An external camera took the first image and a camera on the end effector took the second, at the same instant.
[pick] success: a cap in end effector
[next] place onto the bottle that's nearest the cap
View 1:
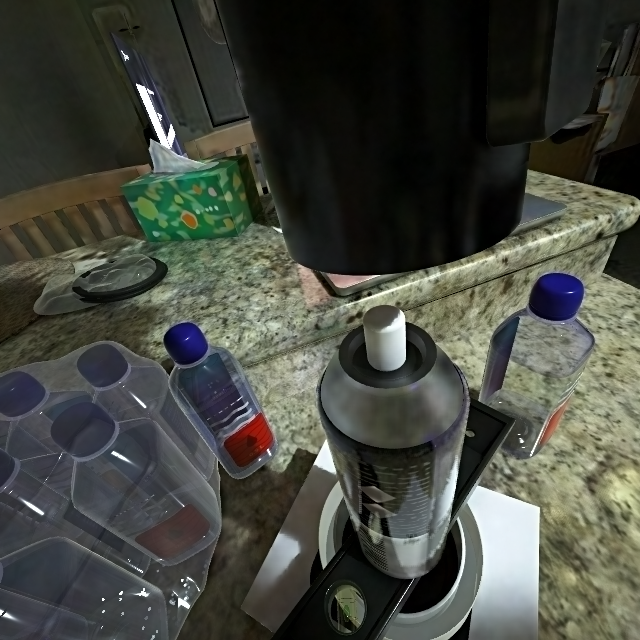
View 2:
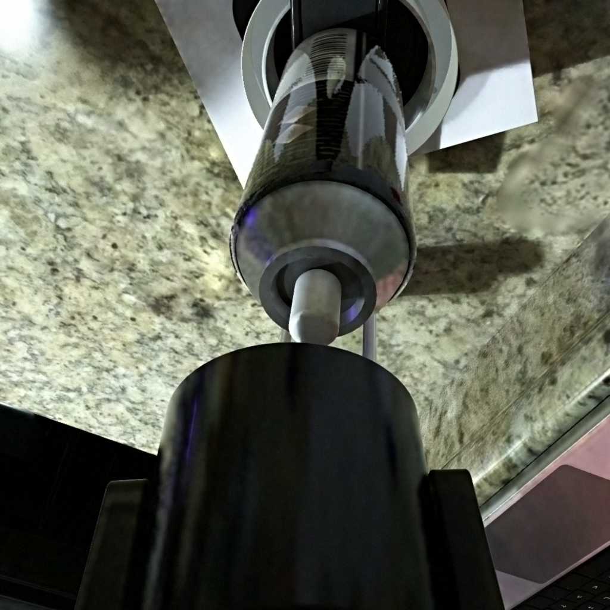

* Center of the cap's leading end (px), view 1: (393, 222)
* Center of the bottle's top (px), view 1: (383, 315)
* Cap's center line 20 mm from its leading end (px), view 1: (384, 126)
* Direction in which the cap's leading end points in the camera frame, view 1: [0.22, 0.81, 0.55]
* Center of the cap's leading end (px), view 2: (292, 430)
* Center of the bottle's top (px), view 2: (312, 332)
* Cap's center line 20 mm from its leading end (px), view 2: (290, 520)
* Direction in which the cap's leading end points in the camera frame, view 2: [0.00, -0.66, 0.75]
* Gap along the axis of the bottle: 26.9 mm
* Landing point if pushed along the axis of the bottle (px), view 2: (303, 342)
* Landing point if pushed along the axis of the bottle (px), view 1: (397, 312)
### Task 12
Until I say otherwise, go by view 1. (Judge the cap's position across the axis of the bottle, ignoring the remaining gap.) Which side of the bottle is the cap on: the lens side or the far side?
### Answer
the far side
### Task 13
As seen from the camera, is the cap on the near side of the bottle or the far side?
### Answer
far
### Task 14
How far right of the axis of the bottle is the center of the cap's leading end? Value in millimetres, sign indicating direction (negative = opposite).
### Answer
+3.8
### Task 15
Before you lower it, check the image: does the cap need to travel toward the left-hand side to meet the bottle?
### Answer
Yes
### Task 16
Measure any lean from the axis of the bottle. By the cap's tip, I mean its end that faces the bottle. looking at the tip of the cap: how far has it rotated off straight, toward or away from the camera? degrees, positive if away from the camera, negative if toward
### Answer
-4.6°
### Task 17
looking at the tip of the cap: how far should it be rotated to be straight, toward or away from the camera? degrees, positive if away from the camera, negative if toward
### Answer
+4.6°
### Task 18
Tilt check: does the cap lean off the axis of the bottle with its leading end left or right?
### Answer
Right
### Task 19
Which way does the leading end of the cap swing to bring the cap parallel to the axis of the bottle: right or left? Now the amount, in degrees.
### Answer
3.0° left
